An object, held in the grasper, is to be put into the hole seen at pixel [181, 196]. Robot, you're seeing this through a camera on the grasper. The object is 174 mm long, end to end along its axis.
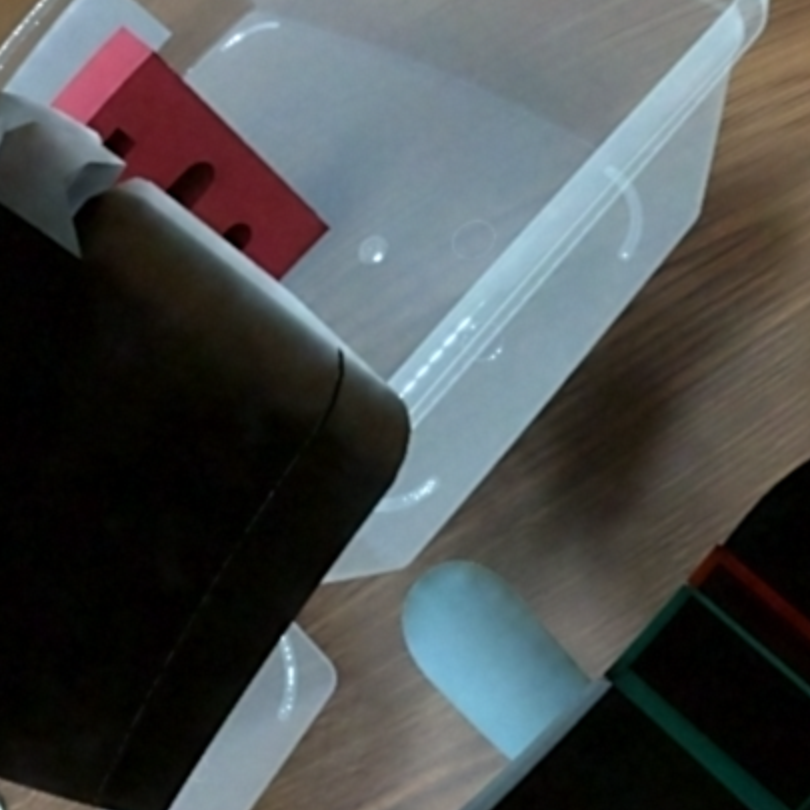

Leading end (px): (421, 578)
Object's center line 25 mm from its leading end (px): (513, 680)
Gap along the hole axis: 140.6 mm
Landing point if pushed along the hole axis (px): (135, 207)

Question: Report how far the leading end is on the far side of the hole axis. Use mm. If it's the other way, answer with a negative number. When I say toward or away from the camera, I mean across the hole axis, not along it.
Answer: -8.3

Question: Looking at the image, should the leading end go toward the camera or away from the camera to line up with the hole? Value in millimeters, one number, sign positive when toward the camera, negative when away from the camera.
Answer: -8.3

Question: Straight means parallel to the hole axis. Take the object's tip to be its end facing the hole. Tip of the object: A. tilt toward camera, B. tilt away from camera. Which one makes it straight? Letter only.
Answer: A

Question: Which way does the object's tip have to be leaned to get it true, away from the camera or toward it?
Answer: Toward
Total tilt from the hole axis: 5.1°
